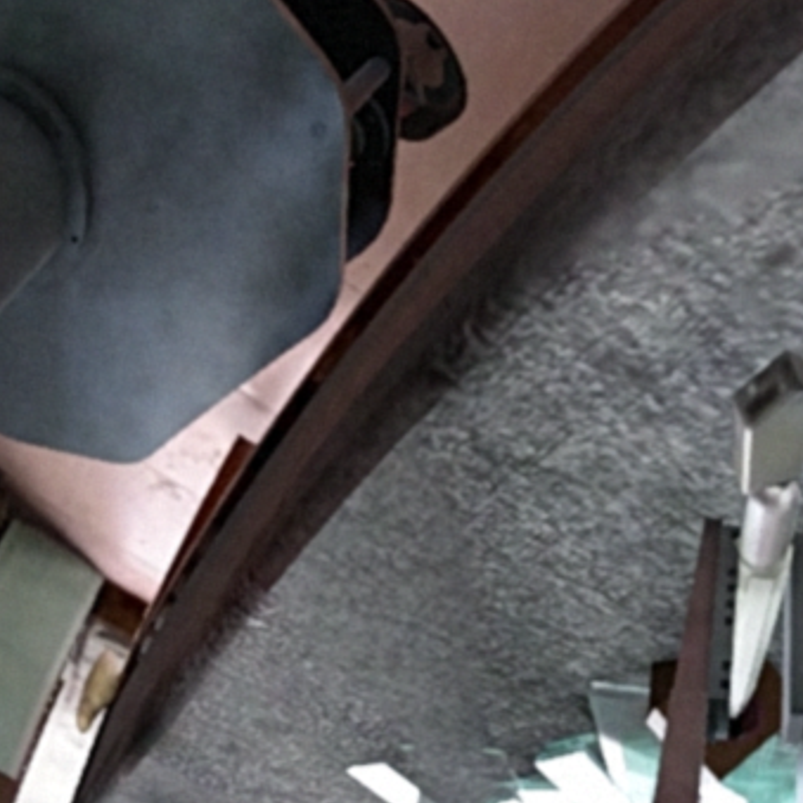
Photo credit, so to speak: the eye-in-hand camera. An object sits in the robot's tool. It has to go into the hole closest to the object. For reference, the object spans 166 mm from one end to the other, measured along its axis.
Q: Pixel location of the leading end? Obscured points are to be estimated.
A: (731, 706)
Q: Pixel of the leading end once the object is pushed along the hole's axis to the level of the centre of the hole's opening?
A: (730, 707)
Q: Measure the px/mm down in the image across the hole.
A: 3.2
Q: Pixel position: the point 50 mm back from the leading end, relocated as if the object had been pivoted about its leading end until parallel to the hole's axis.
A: (758, 685)
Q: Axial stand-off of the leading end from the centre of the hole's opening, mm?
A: Hard to tell when looking along the axis: probably 0 to 10 mm. A look from the side would settle it.
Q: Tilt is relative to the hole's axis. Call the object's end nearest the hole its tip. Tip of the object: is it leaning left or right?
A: Right.
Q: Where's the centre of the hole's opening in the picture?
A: (734, 714)
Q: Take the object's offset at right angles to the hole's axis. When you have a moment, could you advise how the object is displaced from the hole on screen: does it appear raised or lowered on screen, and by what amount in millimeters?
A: Raised, 2 mm
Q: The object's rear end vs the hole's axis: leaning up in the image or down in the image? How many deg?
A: up, 9°
